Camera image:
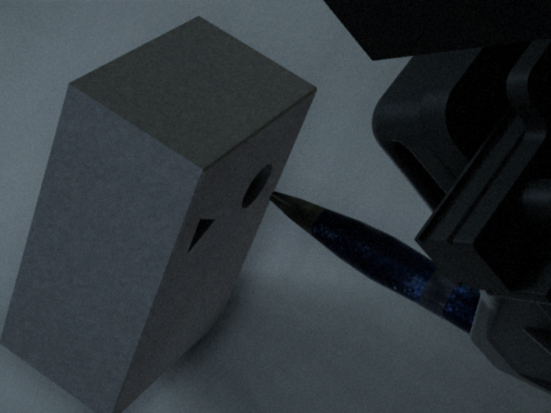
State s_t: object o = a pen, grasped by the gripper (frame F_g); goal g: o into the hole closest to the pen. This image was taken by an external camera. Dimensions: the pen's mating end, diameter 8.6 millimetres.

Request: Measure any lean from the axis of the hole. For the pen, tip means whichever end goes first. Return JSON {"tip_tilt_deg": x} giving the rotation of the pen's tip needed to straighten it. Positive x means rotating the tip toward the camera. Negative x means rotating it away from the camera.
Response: {"tip_tilt_deg": 8}
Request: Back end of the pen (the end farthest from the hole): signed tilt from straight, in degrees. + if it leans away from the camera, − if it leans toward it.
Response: -8°
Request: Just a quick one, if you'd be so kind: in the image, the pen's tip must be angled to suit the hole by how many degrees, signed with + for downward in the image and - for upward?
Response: -3°
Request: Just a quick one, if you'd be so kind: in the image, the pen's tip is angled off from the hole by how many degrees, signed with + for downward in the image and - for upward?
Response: +3°
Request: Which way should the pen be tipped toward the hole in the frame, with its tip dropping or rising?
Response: rising
